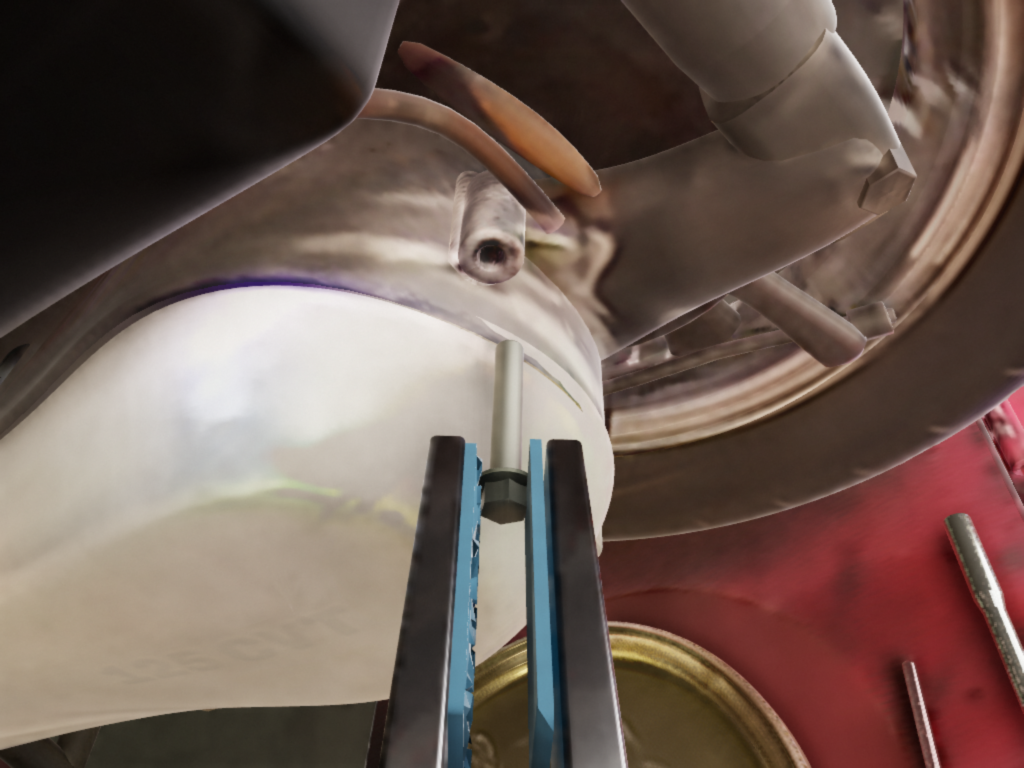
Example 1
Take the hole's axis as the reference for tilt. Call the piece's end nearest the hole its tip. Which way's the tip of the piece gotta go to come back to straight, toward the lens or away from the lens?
Away

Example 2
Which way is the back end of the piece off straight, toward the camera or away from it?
Away from the camera, by 7°.

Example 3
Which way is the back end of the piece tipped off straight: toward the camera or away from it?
The back end is tipped away from the camera.

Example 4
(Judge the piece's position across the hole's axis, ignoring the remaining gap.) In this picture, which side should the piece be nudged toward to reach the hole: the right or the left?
It should be nudged toward the left.

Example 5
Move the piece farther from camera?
No

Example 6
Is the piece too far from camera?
Yes

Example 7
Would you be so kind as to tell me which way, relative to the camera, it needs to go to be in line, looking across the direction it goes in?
Toward the camera

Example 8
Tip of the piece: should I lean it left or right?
Right.

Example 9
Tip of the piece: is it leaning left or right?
Left.
